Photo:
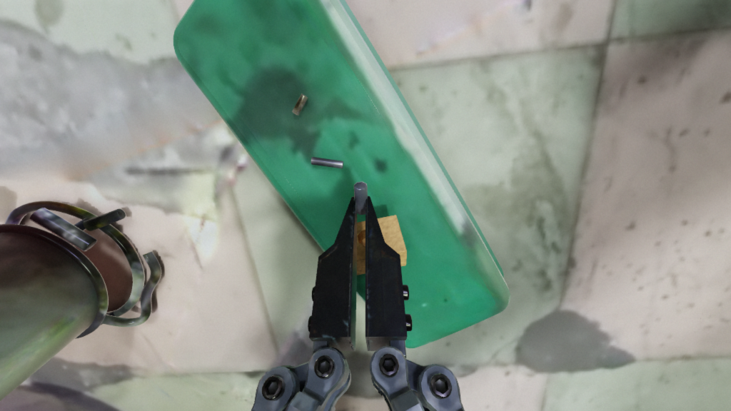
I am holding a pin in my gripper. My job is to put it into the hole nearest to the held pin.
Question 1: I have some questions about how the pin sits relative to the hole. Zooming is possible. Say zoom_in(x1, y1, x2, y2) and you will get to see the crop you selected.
zoom_in(290, 150, 410, 270)
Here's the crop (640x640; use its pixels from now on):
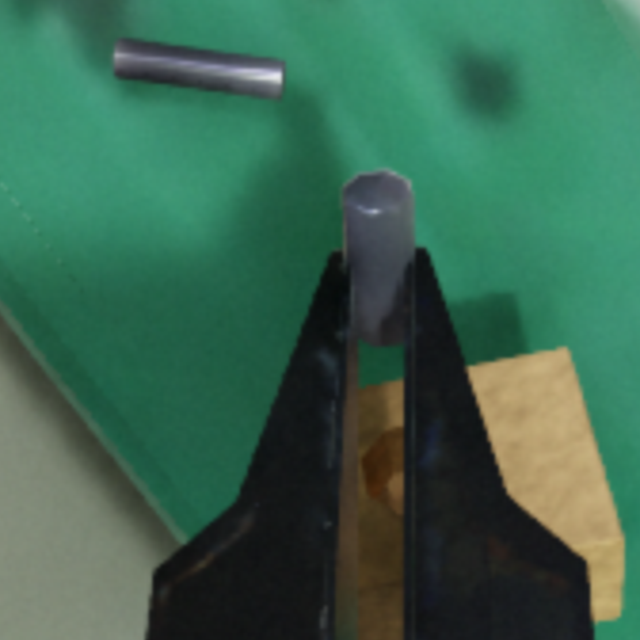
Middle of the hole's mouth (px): (415, 467)
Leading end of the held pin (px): (383, 324)
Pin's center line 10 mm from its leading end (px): (379, 241)
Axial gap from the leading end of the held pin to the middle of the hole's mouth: 28.8 mm
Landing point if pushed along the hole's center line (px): (414, 490)
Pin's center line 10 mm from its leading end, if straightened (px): (370, 251)
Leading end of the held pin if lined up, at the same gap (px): (384, 299)
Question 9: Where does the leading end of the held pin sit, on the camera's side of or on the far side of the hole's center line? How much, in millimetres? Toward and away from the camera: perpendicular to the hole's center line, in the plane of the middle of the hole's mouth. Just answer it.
2.6 mm to the camera's side
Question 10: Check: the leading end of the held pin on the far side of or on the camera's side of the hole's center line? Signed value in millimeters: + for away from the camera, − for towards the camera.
-2.6
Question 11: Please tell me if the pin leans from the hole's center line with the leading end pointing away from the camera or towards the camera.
Towards
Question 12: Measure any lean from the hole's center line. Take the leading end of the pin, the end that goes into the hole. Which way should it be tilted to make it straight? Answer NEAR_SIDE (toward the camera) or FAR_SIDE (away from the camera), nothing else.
FAR_SIDE
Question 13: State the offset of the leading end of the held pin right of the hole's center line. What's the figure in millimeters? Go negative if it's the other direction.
-0.5
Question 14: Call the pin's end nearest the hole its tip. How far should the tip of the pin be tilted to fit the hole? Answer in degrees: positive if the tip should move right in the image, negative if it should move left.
+5°
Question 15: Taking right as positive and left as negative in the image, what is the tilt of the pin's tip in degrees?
-5°
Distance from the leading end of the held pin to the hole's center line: 2.7 mm
